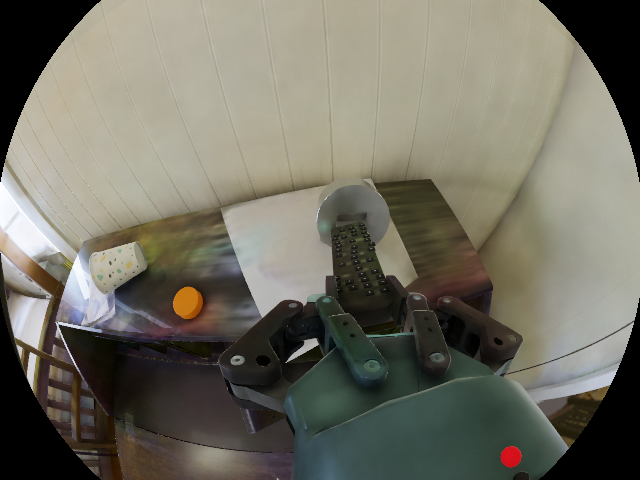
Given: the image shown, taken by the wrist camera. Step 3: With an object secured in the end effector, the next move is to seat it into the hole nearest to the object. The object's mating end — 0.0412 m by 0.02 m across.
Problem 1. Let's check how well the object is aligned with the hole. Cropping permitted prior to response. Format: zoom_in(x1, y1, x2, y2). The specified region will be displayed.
zoom_in(240, 160, 400, 320)
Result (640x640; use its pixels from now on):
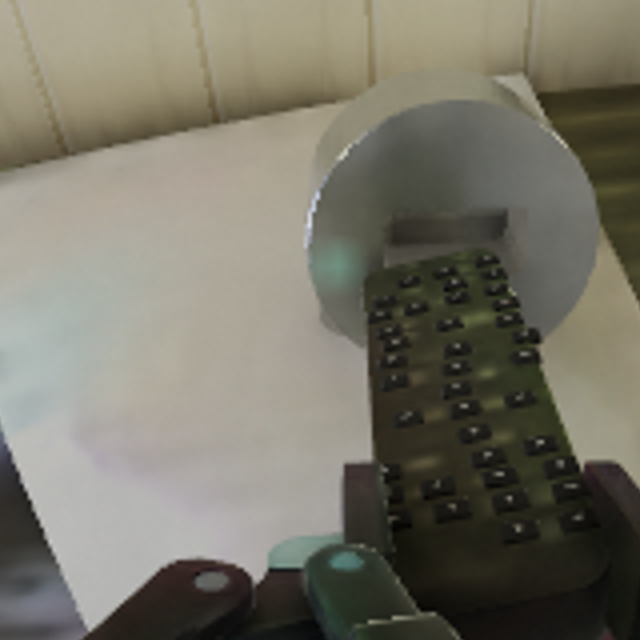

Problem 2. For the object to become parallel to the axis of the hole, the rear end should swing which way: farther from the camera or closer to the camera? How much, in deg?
Farther, 1 degree

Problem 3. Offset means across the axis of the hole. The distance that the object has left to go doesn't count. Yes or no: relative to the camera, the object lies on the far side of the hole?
Yes

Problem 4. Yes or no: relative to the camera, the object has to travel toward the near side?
Yes

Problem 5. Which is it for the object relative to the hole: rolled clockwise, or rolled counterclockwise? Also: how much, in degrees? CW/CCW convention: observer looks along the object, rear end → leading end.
Counterclockwise, 10 degrees

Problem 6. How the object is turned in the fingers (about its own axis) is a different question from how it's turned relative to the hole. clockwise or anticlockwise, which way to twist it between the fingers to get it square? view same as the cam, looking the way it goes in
clockwise

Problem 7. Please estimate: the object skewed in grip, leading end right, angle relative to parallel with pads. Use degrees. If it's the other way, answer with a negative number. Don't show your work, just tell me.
0
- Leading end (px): [432, 282]
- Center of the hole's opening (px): [456, 246]
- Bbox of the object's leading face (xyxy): [374, 247, 489, 316]
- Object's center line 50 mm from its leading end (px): [451, 366]

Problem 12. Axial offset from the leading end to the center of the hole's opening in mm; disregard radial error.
Hard to tell from this far: probably 0 to 14 mm. A closer look would help.
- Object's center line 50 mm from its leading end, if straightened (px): [455, 367]
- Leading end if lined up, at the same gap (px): [458, 253]
